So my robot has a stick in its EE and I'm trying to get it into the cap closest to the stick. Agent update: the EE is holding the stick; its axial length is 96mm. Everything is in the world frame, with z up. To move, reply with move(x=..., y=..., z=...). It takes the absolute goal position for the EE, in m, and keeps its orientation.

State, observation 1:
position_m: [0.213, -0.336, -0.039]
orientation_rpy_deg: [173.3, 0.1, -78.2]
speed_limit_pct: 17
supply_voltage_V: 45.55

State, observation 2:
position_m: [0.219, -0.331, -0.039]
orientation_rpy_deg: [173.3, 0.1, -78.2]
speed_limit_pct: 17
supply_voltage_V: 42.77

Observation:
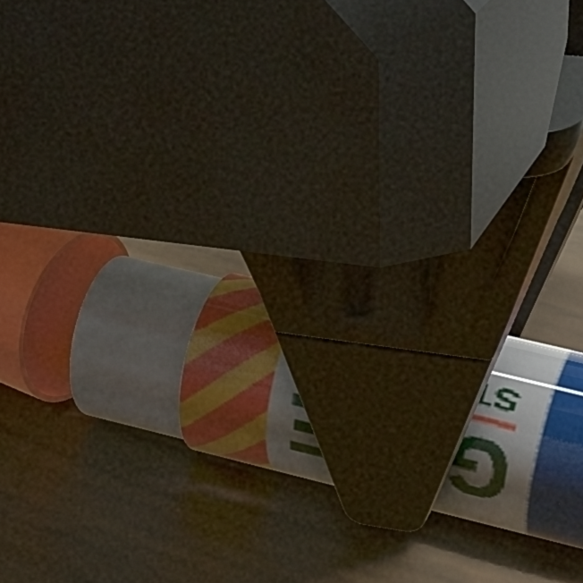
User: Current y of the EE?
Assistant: -0.331 m
